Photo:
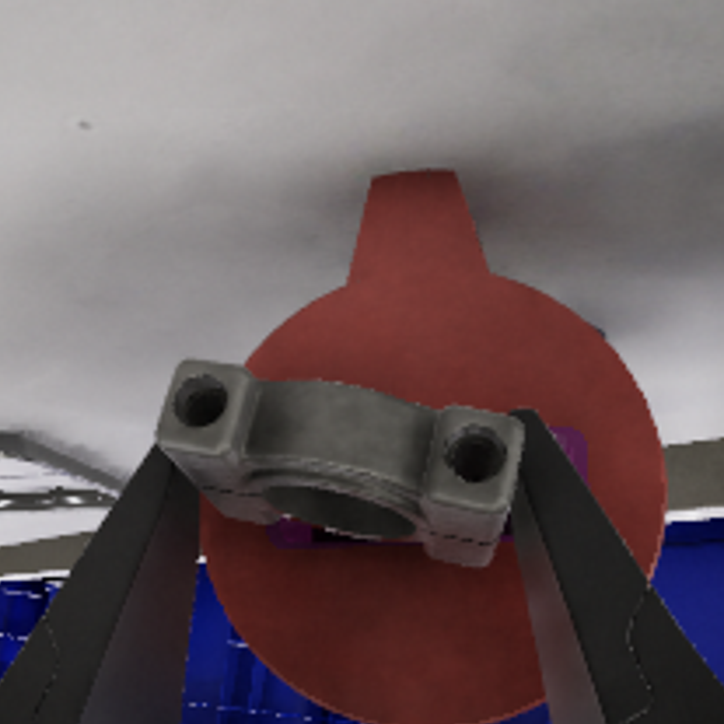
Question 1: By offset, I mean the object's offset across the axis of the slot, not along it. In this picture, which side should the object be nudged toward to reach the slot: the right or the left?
It should be nudged toward the right.
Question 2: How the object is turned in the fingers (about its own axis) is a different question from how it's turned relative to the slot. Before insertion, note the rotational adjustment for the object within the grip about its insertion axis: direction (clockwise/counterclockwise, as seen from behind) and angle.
Counterclockwise, 15°
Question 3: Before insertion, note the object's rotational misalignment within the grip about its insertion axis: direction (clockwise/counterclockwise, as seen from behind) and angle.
Clockwise, 15°
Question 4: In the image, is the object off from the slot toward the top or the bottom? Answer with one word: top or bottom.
bottom
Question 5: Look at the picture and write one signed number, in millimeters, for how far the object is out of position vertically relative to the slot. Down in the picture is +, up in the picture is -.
+3.7 mm
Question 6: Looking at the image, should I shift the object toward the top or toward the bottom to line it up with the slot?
Shift it toward the top of the image.
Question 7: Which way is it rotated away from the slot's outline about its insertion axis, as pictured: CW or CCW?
CW
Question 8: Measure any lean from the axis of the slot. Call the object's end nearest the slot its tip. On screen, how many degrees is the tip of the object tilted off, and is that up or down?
6°, down
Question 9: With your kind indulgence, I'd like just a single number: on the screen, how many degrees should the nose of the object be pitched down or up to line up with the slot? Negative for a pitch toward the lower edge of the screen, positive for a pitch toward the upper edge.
+6°
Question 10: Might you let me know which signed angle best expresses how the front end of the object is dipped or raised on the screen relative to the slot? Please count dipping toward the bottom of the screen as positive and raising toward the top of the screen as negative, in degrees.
+6°
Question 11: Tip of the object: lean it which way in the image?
Right
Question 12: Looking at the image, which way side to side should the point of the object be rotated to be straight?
Right
